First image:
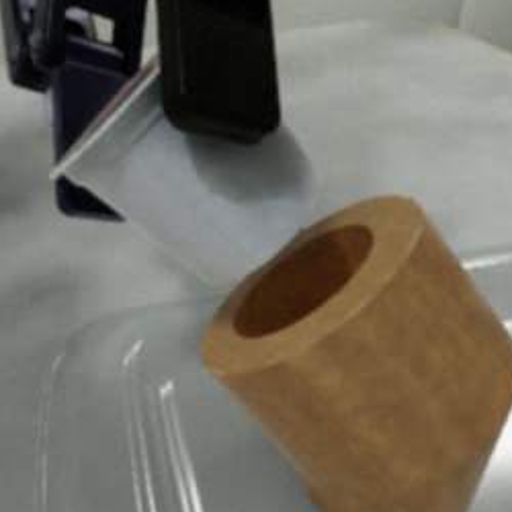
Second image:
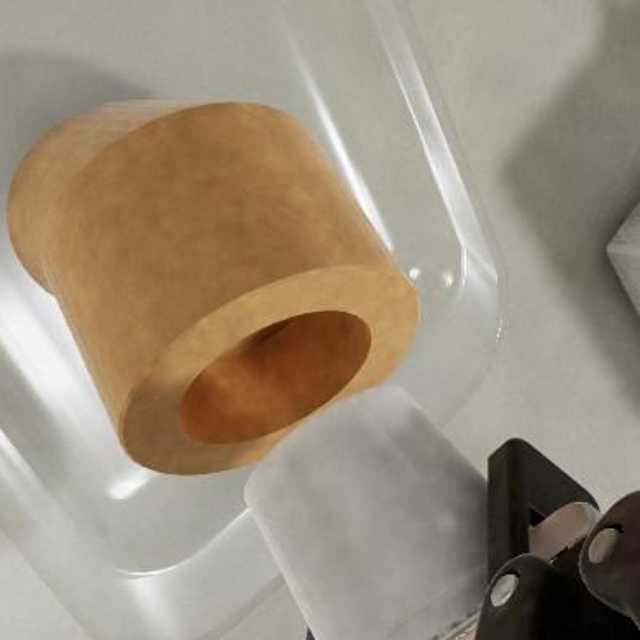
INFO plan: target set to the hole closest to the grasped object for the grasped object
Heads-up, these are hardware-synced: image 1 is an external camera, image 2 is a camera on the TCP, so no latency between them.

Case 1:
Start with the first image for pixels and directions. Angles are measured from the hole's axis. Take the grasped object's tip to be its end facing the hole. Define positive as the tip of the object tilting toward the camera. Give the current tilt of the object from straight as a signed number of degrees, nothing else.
-6
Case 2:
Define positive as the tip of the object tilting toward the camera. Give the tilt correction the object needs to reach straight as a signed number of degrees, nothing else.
6
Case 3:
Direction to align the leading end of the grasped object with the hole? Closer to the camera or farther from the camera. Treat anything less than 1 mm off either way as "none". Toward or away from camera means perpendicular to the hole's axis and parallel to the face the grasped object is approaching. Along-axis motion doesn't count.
farther
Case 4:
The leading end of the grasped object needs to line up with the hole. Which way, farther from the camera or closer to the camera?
farther
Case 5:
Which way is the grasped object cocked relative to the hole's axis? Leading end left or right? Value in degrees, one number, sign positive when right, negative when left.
4
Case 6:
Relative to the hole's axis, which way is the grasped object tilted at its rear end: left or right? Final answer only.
left
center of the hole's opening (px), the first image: (298, 279)
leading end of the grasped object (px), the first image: (260, 228)
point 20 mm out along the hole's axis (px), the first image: (249, 219)
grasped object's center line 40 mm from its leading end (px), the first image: (141, 102)
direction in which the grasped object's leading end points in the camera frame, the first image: [0.70, 0.63, 0.33]
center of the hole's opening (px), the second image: (277, 381)
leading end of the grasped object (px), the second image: (326, 446)
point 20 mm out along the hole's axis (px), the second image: (323, 464)
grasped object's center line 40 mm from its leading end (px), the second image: (450, 625)
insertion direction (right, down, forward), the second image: [-0.46, -0.77, 0.44]
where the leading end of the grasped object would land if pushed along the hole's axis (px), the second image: (287, 375)
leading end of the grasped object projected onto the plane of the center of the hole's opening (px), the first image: (302, 280)
